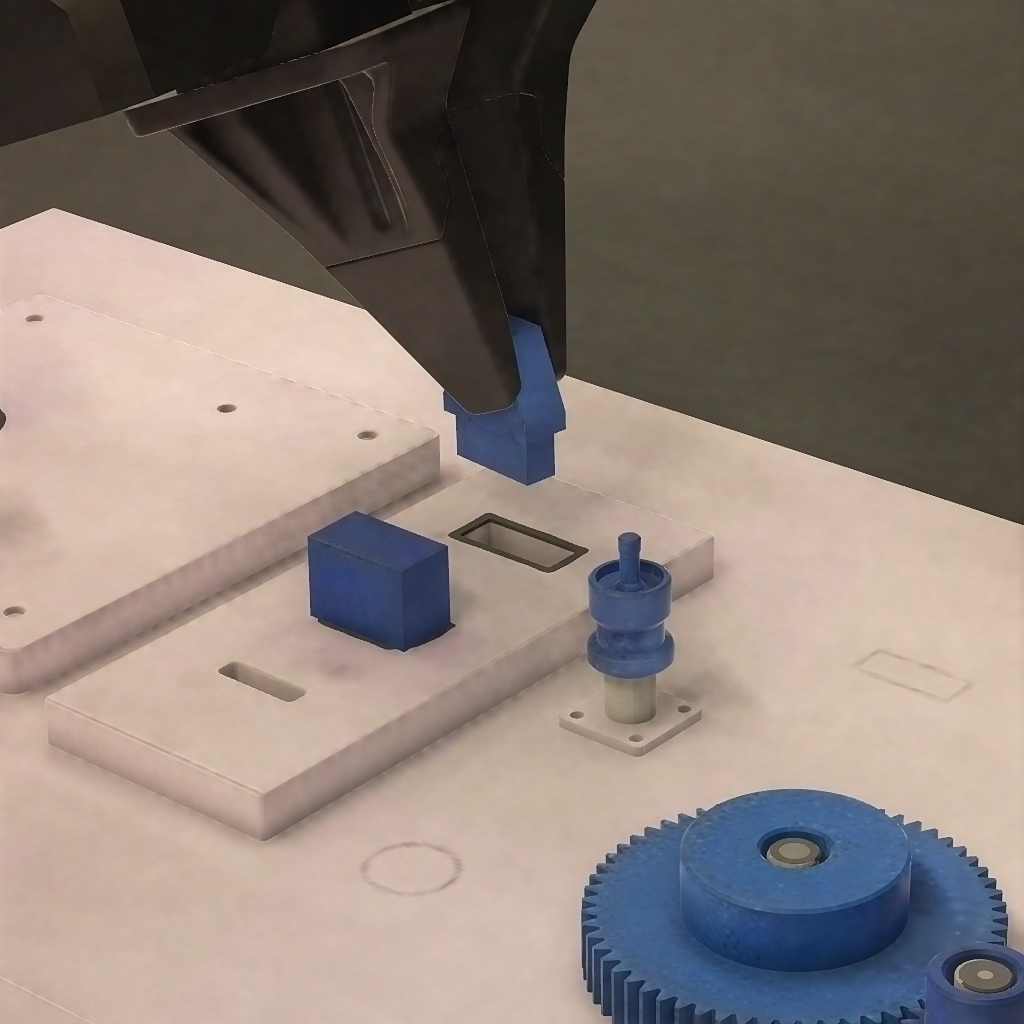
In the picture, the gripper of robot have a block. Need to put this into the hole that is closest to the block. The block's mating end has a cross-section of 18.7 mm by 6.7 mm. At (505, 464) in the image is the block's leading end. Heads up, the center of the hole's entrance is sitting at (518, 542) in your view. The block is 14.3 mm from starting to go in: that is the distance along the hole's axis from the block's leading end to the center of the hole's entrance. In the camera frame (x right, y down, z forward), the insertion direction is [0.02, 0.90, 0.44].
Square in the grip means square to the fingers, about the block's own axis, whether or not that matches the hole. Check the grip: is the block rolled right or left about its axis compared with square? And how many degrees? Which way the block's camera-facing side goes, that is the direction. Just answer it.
left, 11.0°
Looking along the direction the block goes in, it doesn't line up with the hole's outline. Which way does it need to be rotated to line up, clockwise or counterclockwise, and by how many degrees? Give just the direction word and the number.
counterclockwise 7.6
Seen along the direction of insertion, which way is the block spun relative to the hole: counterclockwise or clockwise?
It's spun clockwise.
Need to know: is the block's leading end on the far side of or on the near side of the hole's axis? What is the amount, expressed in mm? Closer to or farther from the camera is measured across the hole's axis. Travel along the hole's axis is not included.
far side, 2.0 mm
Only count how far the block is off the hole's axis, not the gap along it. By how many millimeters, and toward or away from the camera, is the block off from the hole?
2.0 mm away from the camera.
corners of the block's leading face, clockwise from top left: (456, 454), (484, 443), (555, 475), (527, 486)
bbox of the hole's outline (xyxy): [458, 517, 579, 568]
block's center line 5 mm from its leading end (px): (505, 438)
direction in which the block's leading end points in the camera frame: [0.02, 0.90, 0.43]
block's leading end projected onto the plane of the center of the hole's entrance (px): (507, 537)
